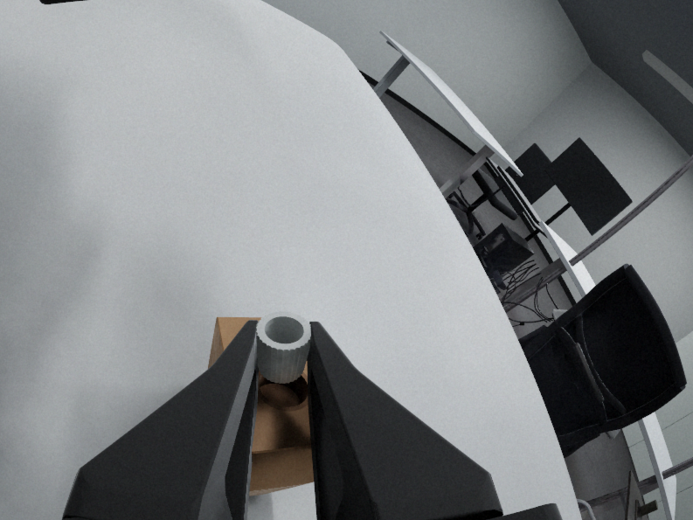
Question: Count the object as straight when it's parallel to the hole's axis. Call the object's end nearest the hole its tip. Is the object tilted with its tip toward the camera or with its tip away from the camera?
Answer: It's tilted 3° with its tip away from the camera.

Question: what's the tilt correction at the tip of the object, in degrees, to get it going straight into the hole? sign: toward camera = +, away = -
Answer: +3°

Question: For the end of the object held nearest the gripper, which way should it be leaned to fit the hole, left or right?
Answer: right

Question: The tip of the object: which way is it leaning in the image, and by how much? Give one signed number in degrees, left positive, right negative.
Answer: -10°

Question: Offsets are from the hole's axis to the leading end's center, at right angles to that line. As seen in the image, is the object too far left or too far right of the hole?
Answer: Too far left
